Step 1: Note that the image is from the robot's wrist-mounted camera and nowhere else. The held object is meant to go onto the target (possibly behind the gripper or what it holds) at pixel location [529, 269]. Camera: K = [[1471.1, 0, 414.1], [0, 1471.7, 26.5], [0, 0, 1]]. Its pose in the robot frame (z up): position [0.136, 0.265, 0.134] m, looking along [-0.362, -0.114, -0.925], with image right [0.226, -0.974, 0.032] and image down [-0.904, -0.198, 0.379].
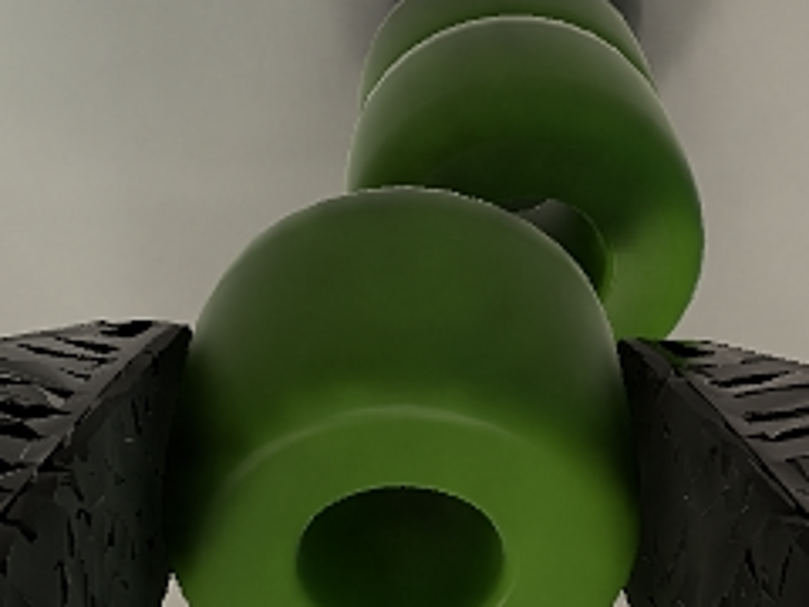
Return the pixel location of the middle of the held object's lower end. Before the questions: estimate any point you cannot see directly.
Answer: (402, 338)
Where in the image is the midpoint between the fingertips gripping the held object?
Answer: (401, 392)
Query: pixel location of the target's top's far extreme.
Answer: (544, 413)
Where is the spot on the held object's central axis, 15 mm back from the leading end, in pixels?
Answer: (401, 509)
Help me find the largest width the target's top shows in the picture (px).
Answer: 346 px
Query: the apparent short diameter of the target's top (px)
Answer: 295 px
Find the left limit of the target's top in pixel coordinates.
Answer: (355, 290)
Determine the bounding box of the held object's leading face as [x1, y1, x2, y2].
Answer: [206, 175, 600, 483]
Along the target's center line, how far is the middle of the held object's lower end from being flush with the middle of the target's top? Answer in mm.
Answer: 11.1 mm
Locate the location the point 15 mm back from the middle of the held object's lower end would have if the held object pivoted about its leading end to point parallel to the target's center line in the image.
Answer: (409, 488)
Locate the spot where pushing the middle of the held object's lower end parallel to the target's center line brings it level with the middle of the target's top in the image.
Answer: (399, 252)
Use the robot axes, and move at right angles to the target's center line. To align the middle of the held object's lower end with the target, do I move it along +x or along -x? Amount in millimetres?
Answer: +x, 0.6 mm
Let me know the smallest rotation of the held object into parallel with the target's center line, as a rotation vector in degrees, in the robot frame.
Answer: [0, 6, 0]
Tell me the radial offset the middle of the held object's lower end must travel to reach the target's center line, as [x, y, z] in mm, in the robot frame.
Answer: [0.6, -9.9, 0.0]
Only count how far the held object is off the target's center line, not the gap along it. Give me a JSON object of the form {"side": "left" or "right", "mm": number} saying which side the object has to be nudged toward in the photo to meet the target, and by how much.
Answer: {"side": "right", "mm": 9.5}
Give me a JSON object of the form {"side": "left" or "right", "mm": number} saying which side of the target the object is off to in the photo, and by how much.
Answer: {"side": "left", "mm": 9.5}
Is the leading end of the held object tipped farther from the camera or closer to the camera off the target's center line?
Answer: Closer
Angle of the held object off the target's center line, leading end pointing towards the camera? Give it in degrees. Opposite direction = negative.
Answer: 6.0
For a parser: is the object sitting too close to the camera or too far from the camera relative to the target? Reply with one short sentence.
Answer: It is too close to the camera.
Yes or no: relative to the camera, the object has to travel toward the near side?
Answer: No
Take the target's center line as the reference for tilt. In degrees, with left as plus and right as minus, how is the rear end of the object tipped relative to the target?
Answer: +2.4°
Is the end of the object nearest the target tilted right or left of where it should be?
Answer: right
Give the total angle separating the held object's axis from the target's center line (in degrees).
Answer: 6.4°
